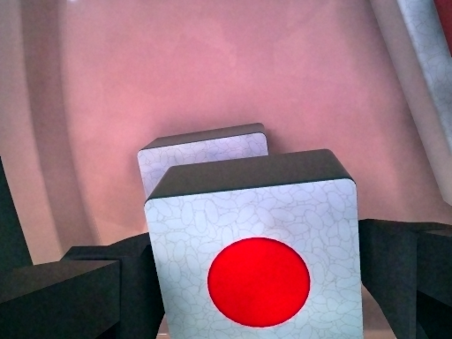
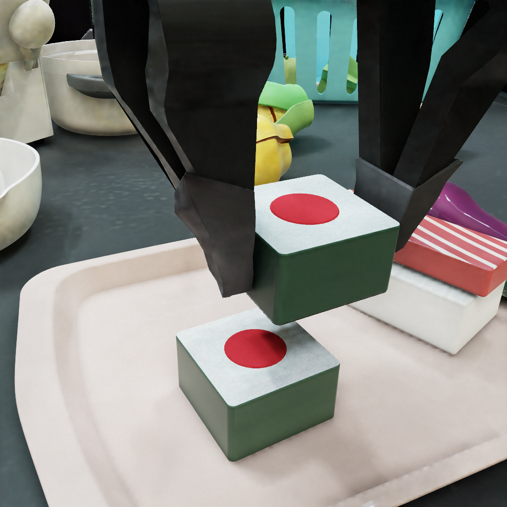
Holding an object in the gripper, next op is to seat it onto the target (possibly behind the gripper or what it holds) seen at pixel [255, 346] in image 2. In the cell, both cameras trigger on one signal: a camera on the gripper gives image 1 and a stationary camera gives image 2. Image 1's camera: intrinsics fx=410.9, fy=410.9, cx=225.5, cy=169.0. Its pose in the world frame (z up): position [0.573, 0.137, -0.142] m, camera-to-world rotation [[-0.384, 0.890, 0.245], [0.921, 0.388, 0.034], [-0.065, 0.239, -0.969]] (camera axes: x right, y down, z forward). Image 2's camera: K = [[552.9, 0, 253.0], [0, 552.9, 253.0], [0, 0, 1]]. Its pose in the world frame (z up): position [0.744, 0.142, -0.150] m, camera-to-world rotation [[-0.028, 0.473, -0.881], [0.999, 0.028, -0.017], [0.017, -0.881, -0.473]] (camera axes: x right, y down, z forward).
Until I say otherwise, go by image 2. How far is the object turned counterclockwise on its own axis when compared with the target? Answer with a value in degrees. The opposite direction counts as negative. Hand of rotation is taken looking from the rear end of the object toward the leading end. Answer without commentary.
-2

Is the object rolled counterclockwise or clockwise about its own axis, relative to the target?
clockwise

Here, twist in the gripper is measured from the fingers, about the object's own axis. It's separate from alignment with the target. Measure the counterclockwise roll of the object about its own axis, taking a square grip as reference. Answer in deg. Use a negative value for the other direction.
2

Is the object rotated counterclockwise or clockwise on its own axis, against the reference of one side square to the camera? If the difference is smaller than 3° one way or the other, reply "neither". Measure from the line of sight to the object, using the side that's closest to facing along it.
counterclockwise

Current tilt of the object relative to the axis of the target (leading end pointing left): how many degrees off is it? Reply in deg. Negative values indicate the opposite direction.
1

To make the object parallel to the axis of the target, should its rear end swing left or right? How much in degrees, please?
left, 1°

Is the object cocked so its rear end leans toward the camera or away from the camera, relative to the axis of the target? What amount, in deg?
toward, 2°

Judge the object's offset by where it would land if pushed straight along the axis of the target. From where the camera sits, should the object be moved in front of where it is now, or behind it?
in front
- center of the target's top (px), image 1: (210, 204)
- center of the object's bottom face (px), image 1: (257, 233)
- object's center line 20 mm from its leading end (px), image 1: (258, 280)
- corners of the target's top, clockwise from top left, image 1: (134, 150), (266, 130), (283, 257), (160, 271)
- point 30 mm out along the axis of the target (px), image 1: (196, 249)
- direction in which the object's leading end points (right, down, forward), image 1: [0.06, -0.29, 0.96]
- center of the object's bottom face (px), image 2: (298, 274)
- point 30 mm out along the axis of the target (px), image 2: (257, 258)
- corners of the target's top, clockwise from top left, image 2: (172, 331), (274, 300), (344, 362), (229, 408)
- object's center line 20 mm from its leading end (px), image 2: (304, 212)
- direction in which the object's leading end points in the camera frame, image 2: [-0.04, 0.86, 0.51]
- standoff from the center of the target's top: 21.9 mm
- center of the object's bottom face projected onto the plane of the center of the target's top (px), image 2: (294, 336)
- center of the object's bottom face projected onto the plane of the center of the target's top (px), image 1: (256, 203)
